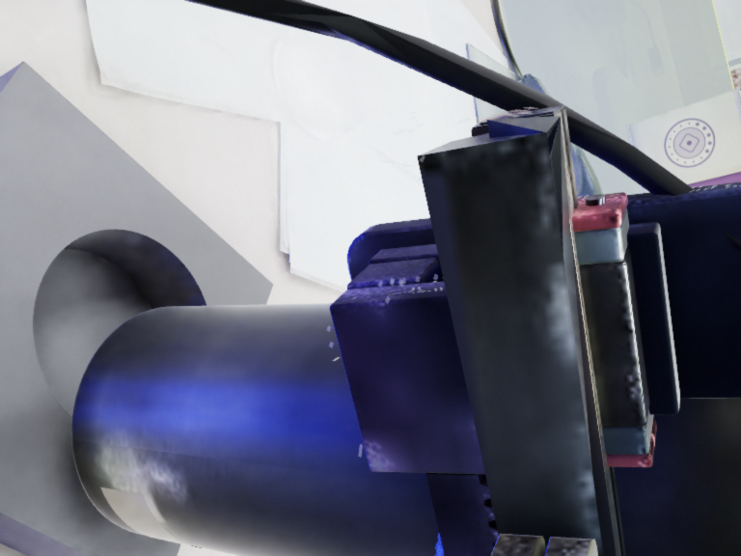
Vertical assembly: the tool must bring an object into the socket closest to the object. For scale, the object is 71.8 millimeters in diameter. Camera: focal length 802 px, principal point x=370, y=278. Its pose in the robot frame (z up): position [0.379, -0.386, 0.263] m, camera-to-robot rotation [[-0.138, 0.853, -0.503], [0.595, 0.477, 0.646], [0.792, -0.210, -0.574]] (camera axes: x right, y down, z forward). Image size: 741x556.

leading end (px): x=162, y=417
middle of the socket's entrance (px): x=132, y=333
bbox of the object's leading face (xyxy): [68, 309, 238, 529]
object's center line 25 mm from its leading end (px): x=218, y=423
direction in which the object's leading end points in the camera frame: [-0.82, 0.03, 0.56]
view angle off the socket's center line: 38.0 degrees
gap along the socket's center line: 18.8 mm
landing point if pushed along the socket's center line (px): x=126, y=423
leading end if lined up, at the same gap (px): x=167, y=323
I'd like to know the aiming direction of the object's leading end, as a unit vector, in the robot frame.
[-0.14, -0.11, -0.98]
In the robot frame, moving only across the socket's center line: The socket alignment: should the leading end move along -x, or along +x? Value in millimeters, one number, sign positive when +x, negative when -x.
-30.2
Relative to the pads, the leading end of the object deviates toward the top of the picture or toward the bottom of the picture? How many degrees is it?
0.6 degrees down
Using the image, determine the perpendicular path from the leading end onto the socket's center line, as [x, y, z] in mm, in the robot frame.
[-30.2, -8.7, 0.0]
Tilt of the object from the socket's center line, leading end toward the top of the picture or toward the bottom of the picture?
up
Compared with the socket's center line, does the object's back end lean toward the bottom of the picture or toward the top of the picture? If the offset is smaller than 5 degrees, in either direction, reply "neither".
down
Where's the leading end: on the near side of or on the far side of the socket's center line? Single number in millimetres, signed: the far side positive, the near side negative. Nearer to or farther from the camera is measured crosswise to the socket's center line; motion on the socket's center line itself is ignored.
-9.6
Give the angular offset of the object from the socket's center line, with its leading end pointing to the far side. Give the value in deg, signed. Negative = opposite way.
-0.7
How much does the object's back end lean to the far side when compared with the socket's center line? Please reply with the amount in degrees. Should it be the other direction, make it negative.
0.7
